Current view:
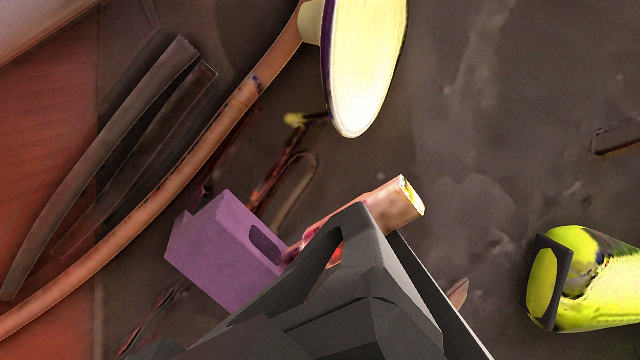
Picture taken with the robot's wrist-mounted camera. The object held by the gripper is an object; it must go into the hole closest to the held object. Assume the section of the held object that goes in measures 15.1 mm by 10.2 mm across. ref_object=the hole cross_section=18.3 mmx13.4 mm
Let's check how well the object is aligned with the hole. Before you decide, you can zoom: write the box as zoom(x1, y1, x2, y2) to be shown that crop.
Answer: zoom(220, 160, 410, 350)
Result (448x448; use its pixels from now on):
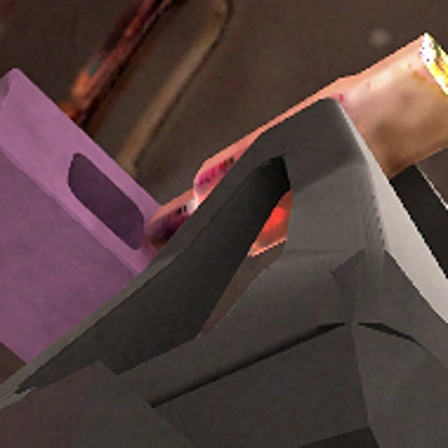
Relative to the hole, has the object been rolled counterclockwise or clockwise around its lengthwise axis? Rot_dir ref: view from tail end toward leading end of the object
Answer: Clockwise
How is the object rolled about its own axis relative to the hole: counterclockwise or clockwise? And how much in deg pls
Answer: 12.0° clockwise
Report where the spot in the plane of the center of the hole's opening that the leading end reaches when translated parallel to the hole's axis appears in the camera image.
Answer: (160, 249)
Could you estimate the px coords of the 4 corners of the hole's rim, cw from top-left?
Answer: (75, 146), (145, 213), (140, 257), (64, 187)
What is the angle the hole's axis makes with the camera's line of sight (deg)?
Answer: 64.2
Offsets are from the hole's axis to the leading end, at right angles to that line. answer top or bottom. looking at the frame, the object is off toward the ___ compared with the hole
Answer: bottom
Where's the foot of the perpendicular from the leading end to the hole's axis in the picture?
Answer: (118, 192)
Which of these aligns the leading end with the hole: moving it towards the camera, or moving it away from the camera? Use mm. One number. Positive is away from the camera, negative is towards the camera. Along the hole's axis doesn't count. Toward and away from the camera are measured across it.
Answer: -6.0
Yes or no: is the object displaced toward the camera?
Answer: No
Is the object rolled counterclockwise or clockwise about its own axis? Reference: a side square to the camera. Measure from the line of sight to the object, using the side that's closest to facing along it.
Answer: Counterclockwise
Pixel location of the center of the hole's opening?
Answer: (107, 200)
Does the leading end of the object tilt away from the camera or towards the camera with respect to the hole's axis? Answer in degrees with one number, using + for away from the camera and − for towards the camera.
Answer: 11.3
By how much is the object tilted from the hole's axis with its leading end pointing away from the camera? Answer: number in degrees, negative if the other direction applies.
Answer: 11.3
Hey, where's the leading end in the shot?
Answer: (172, 240)
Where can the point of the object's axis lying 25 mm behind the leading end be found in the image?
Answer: (280, 177)
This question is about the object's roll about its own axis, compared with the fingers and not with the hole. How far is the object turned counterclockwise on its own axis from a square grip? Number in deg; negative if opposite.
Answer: -11.2
